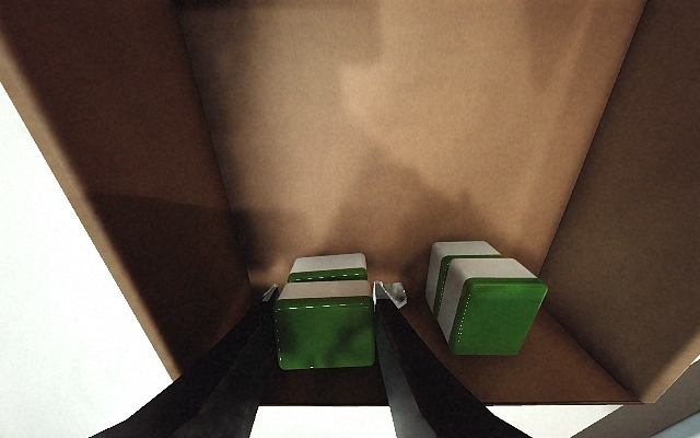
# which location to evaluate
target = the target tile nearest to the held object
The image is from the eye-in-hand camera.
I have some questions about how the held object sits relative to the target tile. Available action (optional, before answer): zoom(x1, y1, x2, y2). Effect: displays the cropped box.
zoom(240, 230, 400, 390)
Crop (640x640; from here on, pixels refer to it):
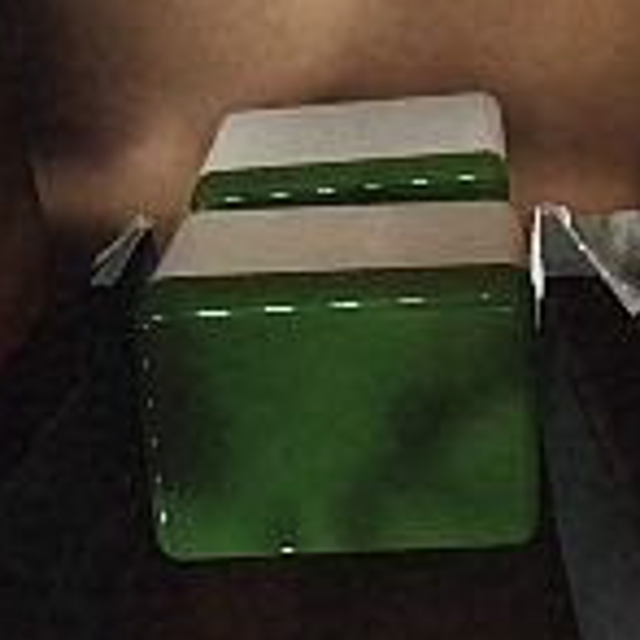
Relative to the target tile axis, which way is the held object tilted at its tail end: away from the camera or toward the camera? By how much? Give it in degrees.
toward, 12°
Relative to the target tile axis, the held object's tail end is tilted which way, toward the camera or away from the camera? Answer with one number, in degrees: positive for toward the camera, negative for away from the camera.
12
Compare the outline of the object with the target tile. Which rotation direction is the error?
Clockwise
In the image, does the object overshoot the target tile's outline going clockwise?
Yes.
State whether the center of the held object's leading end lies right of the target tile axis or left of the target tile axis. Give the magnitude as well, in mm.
right, 0.1 mm
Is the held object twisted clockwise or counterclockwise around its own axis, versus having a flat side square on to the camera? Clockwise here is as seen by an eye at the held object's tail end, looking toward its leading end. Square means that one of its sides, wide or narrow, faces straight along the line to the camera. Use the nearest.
counterclockwise
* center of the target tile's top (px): (359,280)
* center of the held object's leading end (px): (356,311)
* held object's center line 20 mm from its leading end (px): (342,422)
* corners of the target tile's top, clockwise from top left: (183,198), (507,175), (519,356), (228,373)
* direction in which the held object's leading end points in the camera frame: [-0.02, -0.20, 0.98]
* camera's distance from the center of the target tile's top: 12.7 cm
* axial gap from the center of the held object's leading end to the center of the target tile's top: 5.7 mm
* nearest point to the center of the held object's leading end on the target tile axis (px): (355,312)
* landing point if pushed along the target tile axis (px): (360,280)
